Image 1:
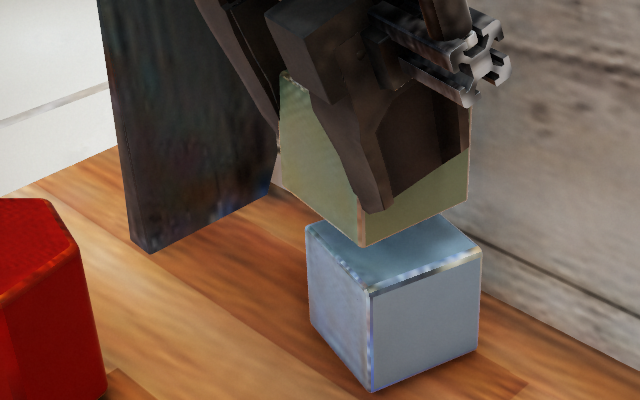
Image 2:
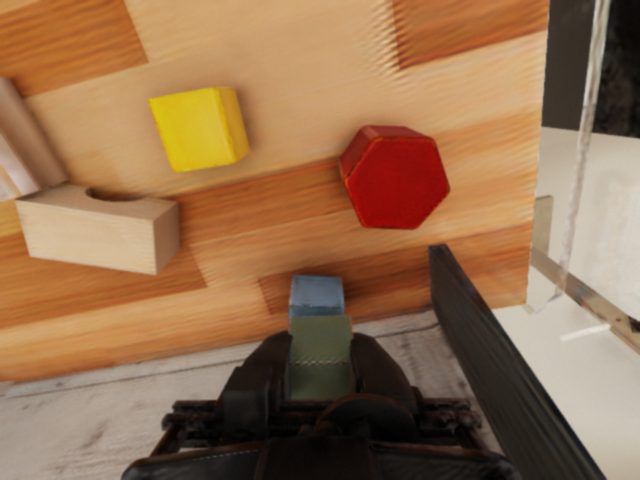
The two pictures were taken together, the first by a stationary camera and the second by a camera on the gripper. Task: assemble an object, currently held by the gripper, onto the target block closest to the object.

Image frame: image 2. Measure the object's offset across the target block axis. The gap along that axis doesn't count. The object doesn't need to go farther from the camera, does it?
Yes, it does.

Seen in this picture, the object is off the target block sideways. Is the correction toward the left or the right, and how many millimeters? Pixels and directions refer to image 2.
Toward the left, 4 mm

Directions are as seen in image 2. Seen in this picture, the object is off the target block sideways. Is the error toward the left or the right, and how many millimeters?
Toward the right, 4 mm

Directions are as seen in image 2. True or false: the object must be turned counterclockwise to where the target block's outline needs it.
False
